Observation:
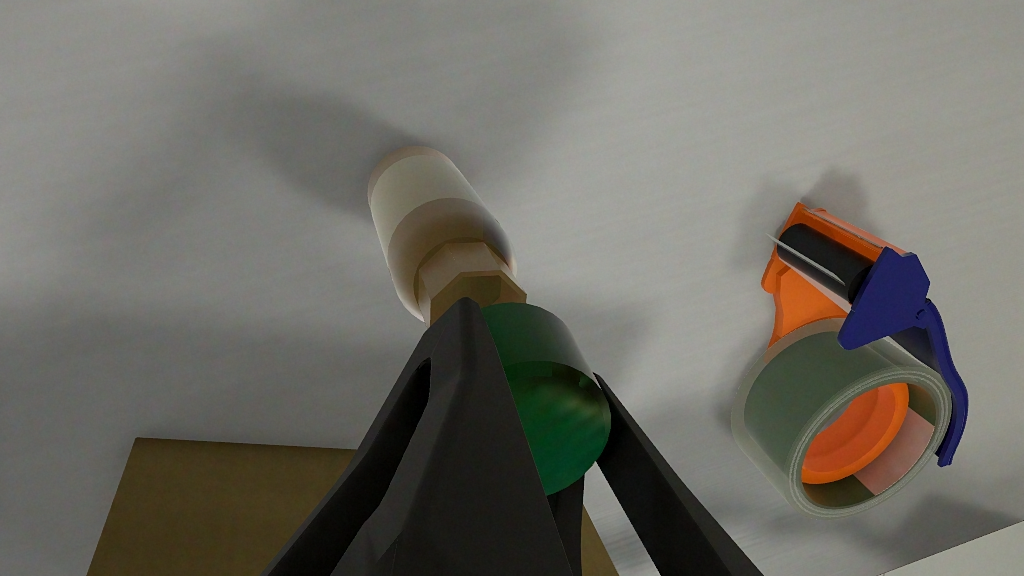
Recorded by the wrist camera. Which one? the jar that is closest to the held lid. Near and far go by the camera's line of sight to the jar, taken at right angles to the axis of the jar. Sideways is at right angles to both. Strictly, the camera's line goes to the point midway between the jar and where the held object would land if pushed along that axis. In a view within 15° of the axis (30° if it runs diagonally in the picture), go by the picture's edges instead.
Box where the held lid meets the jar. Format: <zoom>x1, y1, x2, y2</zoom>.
<zoom>350, 190, 700, 540</zoom>
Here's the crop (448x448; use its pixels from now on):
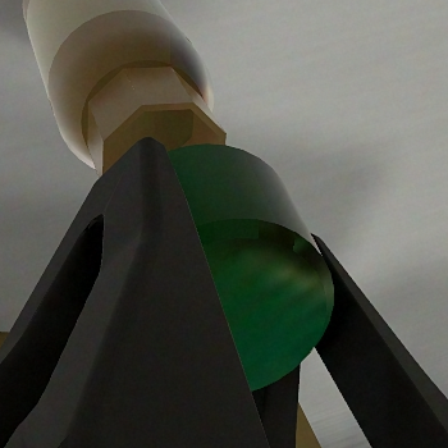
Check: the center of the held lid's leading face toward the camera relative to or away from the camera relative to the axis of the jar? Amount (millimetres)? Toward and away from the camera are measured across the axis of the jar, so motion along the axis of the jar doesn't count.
toward, 4.5 mm
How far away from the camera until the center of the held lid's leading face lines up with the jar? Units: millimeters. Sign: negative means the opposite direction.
4.5
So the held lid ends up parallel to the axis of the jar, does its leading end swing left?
yes
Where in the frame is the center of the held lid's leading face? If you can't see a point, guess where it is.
(201, 228)
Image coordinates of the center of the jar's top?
(164, 161)
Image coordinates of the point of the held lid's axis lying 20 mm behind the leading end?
(226, 306)
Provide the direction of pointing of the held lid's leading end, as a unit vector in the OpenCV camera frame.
[-0.19, -0.45, 0.87]
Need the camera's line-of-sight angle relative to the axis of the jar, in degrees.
32°
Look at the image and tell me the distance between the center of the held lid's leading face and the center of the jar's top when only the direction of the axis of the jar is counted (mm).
31.2 mm
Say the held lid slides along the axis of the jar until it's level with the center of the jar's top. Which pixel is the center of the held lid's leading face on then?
(159, 142)
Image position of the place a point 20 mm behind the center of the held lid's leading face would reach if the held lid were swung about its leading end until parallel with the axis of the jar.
(238, 304)
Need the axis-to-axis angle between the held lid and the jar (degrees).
5°
